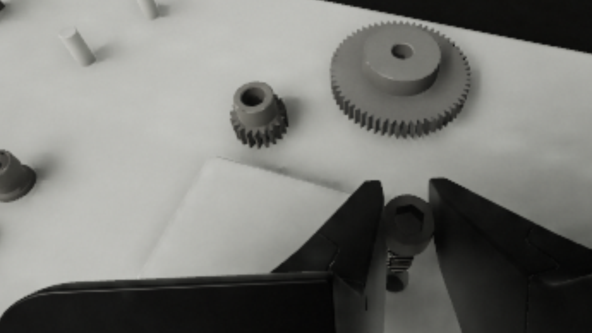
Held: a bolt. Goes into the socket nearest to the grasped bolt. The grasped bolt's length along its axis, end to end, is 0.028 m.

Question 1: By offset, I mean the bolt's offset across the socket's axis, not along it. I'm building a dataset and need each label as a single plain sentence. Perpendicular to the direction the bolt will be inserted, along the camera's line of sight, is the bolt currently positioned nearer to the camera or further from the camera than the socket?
It is positioned further from the camera.

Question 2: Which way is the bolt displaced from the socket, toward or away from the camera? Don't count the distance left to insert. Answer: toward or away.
away

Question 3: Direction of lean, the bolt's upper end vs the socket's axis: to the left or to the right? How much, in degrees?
0 degrees

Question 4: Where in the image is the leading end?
(398,257)

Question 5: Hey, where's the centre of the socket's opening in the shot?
(394,276)

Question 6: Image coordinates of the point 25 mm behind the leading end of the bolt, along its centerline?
(407,223)

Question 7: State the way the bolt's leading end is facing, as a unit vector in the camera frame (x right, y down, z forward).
[-0.01, 0.63, 0.78]

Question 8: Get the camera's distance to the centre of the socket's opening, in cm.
14.4 cm

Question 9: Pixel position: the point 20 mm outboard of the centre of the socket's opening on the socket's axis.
(399,254)

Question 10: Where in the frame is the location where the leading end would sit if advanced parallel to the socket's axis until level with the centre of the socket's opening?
(394,271)
